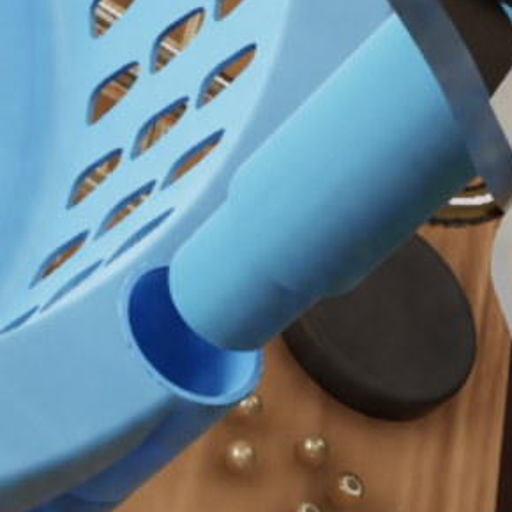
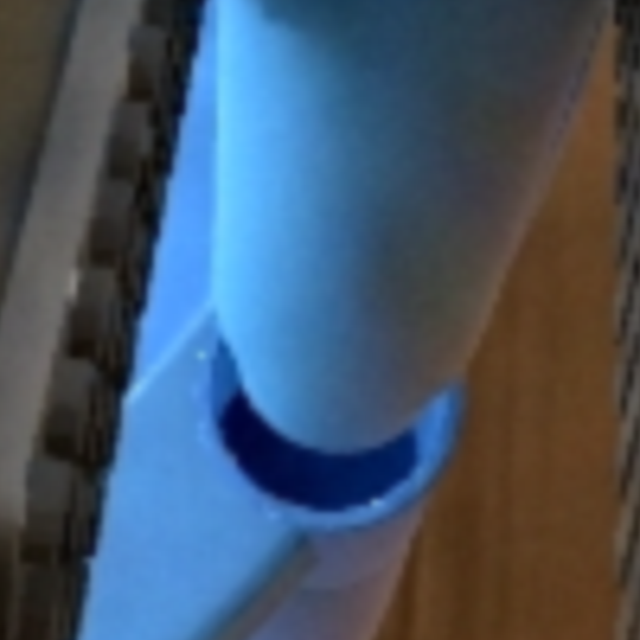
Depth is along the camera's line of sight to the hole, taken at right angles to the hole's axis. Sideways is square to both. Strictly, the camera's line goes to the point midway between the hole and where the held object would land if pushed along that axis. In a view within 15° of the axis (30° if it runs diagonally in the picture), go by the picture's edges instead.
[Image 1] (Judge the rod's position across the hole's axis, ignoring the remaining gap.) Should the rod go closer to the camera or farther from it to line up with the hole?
Closer
